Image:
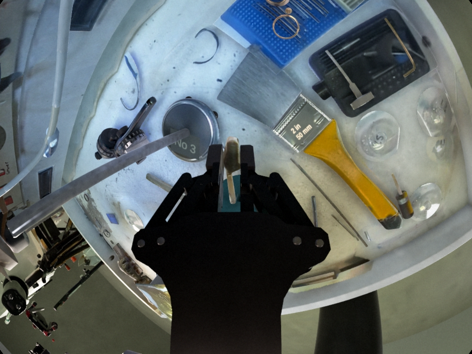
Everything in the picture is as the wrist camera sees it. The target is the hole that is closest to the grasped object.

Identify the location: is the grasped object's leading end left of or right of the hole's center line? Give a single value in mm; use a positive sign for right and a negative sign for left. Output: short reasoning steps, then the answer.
Leading end at (233, 201), hole at (240, 197)
Gap along the axis ≈ 0.4 mm
Pushed straight in, it lands at (233, 201)
Its miss has a component of 7.8 px left
Scale that way ≈ 1.18 px/mm
Offset = 7.8 / 1.18 = 6.6 mm
Answer: -6.6

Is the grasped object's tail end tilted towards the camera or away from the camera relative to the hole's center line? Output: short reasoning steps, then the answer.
If it were straight, the grasped object would be seen about 32° from end-on
It's seen about 34° from end-on
Its tail end leans 34 - 32 = 2° away from the camera, so its leading end points towards the camera
Answer: away

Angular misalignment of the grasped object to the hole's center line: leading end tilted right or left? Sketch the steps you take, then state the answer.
Leading end at (233, 201)
50 mm back along its center line: (227, 158)
If it were straight, that would be at (221, 162)
The difference has a component of 6.6 px right
At about 1.54 px/mm, that's 6.6 / 1.54 = 4.3 mm
Its tail end leans asin(4.3 / 50) = 5° that way, so its leading end points left
Answer: left

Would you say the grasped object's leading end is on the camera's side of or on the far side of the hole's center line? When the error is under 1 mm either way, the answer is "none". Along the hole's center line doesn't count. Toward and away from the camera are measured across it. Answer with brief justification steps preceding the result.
Leading end at (233, 201), hole at (240, 197)
Gap along the axis ≈ 0.4 mm
Pushed straight in, it lands at (233, 201)
Its miss has a component of 2.1 px towards the camera
Scale that way ≈ 1.0 px/mm
Offset = 2.1 / 1.0 = 2.1 mm
Answer: camera's side
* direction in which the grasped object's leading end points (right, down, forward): [0.07, 0.66, 0.75]
